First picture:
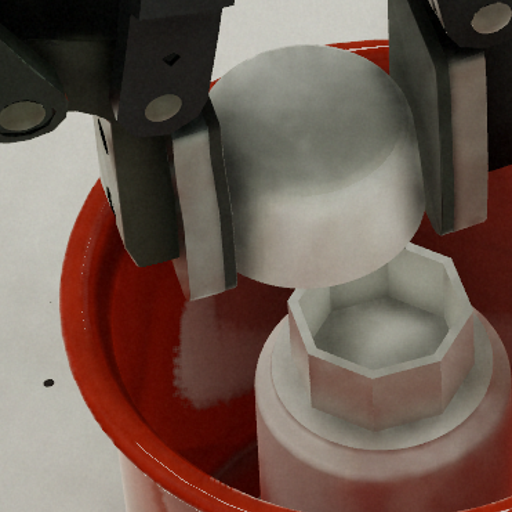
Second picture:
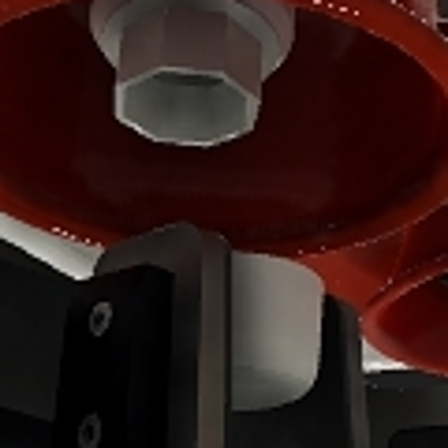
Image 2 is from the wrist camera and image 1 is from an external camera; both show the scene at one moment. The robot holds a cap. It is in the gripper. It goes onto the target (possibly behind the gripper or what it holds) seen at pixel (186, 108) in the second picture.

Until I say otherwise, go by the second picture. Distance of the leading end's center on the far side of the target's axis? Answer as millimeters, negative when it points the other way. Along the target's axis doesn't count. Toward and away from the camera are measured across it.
+6.3
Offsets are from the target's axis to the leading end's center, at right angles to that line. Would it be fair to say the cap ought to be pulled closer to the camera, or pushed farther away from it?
pulled
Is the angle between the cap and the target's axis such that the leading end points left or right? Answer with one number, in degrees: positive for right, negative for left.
-1
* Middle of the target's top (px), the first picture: (382, 305)
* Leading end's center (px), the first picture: (308, 196)
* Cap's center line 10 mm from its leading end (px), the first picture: (304, 148)
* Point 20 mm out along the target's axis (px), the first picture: (378, 214)
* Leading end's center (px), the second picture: (224, 288)
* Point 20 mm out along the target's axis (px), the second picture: (177, 213)
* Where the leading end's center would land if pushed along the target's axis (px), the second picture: (232, 130)
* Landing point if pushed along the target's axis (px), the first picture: (317, 334)
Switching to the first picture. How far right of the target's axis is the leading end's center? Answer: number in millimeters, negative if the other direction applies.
-9.4
